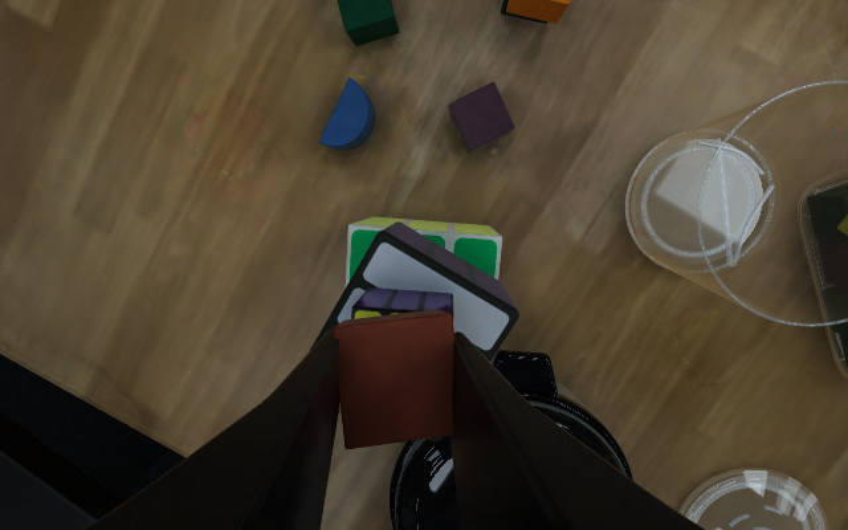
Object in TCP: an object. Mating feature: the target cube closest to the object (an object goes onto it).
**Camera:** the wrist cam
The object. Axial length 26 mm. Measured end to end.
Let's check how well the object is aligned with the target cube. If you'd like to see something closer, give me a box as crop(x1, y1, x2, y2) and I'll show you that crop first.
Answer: crop(250, 190, 510, 450)
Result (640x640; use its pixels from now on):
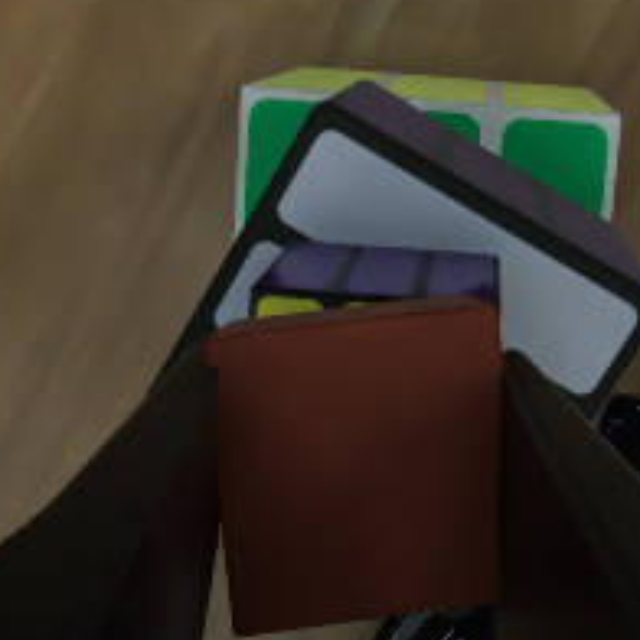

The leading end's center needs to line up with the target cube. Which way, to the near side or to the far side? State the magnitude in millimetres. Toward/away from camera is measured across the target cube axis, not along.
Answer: 2 mm to the far side

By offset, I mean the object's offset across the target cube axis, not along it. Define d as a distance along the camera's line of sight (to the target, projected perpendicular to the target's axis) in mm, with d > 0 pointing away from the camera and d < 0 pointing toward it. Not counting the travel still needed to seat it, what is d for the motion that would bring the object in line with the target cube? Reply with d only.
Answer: 2

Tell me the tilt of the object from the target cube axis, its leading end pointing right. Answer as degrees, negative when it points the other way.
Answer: -4

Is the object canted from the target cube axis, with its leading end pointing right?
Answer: No

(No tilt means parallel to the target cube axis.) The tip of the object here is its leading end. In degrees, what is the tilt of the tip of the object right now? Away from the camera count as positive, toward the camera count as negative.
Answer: +13°

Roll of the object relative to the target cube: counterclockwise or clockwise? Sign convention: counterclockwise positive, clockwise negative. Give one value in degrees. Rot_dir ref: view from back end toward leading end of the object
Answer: 10

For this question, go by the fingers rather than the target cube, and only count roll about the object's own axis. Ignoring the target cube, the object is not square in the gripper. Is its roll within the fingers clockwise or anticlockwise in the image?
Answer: Anticlockwise

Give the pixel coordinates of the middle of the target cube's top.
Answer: (367, 417)

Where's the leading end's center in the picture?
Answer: (360, 425)

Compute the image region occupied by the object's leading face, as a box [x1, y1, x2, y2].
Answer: [226, 292, 492, 562]

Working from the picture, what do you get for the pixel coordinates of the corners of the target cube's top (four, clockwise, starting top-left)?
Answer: (248, 286), (502, 305), (484, 544), (238, 524)

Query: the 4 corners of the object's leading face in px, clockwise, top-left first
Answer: (226, 320), (465, 292), (492, 529), (252, 562)

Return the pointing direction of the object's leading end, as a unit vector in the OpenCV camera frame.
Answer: [-0.08, 0.06, 1.00]

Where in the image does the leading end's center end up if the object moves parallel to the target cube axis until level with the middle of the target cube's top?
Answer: (369, 397)

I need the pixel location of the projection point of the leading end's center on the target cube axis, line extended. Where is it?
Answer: (358, 446)
